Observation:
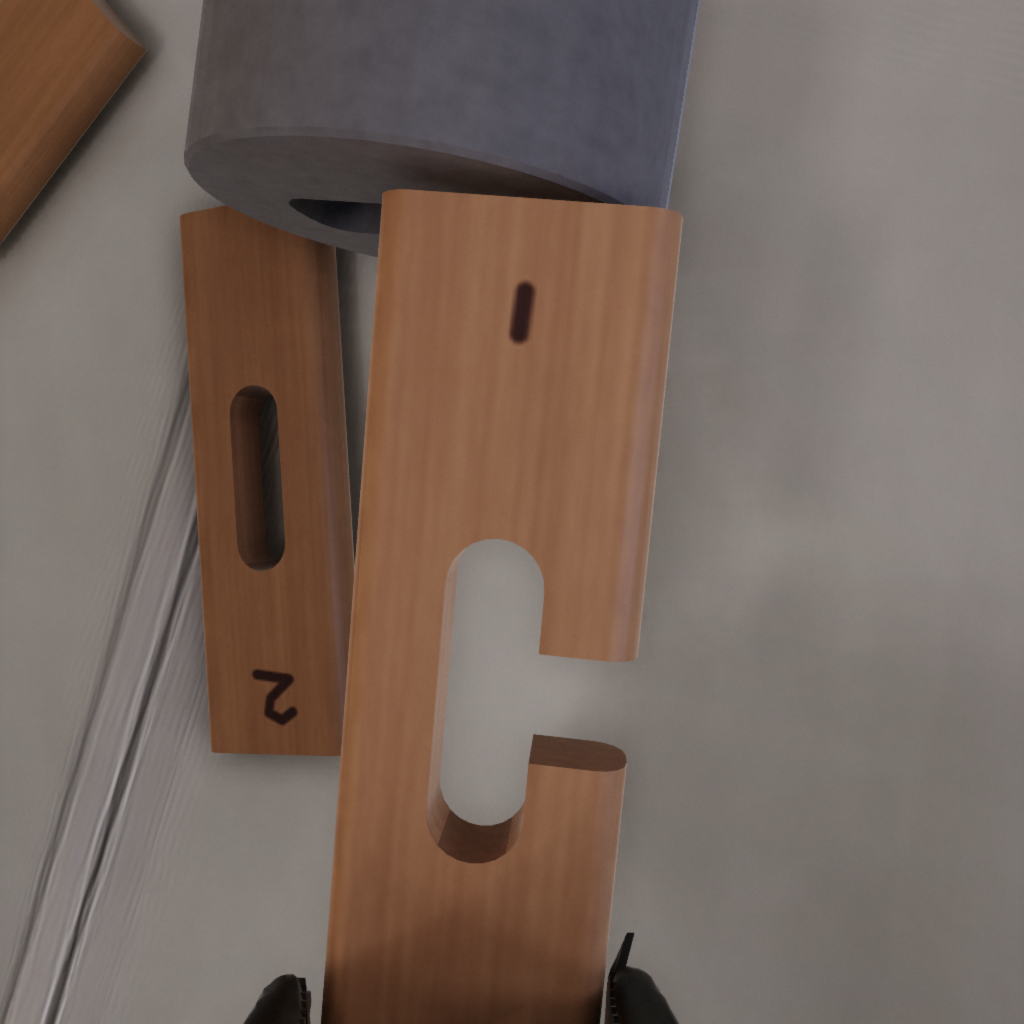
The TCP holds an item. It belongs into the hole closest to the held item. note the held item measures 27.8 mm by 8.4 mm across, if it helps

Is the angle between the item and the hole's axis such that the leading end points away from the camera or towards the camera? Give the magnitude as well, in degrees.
Towards, 1°

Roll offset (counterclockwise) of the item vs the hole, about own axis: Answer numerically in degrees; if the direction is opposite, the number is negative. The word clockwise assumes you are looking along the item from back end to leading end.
-14

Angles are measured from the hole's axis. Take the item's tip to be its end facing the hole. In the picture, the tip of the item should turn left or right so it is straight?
right

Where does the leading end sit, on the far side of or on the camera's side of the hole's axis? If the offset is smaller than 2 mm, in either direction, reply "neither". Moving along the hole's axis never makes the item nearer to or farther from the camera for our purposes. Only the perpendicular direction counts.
Camera's side
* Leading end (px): [531, 209]
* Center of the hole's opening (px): [428, 223]
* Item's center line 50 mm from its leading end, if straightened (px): [454, 731]
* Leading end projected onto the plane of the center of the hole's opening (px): [535, 186]
